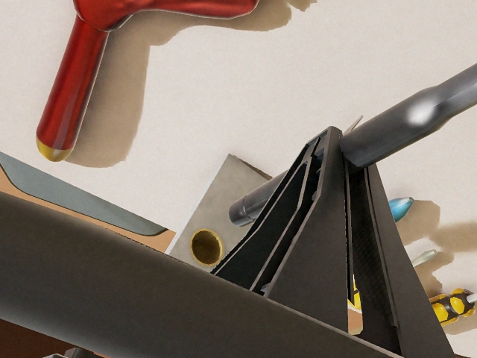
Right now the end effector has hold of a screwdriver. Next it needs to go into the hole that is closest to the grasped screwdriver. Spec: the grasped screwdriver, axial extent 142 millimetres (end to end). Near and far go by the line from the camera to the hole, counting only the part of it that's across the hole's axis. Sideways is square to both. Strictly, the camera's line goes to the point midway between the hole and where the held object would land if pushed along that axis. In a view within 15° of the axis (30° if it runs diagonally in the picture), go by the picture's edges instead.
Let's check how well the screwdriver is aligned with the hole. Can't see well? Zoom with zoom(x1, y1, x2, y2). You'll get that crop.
zoom(170, 130, 310, 270)
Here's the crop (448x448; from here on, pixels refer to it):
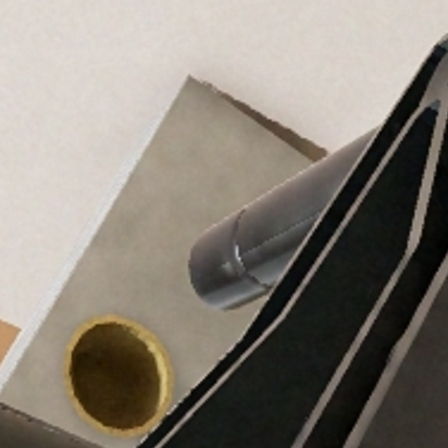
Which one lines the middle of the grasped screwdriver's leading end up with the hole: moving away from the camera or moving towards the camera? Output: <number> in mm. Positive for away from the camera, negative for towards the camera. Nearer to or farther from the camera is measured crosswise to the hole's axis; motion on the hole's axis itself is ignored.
-2.8
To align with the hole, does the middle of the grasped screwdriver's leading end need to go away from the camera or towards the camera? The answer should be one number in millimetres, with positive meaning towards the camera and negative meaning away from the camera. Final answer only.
2.8
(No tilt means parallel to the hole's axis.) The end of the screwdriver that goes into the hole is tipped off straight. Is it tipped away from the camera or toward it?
away
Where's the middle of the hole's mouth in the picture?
(118, 375)
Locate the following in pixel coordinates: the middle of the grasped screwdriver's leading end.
(221, 269)
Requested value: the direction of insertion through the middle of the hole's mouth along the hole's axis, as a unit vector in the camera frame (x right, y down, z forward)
[-0.45, 0.49, 0.75]
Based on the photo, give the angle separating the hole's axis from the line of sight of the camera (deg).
34°
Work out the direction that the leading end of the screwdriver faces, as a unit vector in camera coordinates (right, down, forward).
[-0.44, 0.30, 0.85]
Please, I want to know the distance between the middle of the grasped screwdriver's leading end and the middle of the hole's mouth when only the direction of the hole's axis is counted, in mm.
28.8 mm
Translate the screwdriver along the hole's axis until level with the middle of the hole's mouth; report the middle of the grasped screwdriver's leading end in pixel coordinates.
(127, 359)
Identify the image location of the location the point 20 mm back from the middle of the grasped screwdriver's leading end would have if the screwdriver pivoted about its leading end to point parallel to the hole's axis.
(300, 194)
